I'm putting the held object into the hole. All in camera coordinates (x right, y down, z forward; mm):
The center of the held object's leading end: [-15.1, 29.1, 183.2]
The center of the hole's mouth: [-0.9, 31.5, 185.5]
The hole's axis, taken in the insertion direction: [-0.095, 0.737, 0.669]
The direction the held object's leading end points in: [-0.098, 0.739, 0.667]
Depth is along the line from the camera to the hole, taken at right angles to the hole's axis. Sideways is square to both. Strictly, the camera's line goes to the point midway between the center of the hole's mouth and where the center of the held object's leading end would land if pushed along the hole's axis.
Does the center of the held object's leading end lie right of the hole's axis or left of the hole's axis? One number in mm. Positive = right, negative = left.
-14.4
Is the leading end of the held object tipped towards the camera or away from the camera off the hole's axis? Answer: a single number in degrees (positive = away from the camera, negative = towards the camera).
0
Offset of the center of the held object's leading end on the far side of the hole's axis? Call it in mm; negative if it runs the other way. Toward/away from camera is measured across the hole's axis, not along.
-0.8
